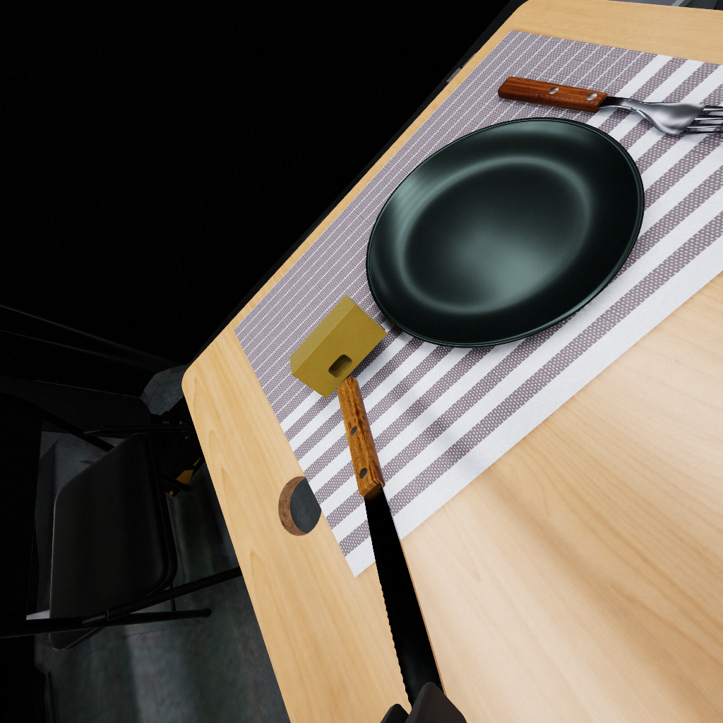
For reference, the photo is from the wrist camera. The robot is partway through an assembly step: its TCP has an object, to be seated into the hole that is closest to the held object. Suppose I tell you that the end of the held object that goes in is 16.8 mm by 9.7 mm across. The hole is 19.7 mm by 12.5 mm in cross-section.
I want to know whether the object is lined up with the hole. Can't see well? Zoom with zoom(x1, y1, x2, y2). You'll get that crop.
zoom(300, 340, 400, 440)
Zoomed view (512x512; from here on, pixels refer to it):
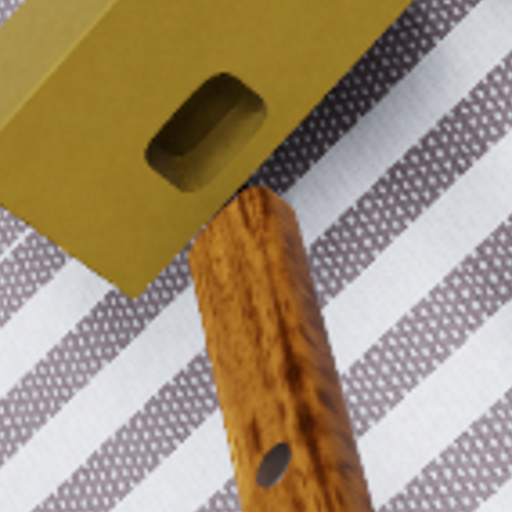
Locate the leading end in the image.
(238, 223)
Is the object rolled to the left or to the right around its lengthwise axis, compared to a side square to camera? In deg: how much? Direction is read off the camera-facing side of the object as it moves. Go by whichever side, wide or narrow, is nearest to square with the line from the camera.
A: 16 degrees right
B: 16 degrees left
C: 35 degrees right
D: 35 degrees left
D
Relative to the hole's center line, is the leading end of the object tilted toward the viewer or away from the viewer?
toward
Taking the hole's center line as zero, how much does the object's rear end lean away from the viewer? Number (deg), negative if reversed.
5
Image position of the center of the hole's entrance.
(206, 133)
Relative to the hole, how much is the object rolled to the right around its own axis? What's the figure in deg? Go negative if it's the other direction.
-1
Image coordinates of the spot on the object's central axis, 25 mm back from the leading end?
(264, 324)
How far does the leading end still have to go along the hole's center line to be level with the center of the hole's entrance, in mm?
18.6 mm
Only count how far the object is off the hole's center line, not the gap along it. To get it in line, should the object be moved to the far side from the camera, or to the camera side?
To the camera side, 6.7 mm.
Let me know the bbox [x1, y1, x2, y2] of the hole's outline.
[145, 73, 266, 191]
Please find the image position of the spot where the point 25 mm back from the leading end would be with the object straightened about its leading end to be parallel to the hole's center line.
(272, 307)
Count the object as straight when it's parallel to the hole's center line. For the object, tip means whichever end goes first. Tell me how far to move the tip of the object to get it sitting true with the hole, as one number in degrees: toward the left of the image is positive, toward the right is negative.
5°
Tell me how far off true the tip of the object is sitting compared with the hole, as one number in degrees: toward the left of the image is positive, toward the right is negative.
-5°
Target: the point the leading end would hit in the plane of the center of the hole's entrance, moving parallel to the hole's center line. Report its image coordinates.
(216, 170)
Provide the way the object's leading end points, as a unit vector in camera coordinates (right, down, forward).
[-0.18, -0.49, 0.86]
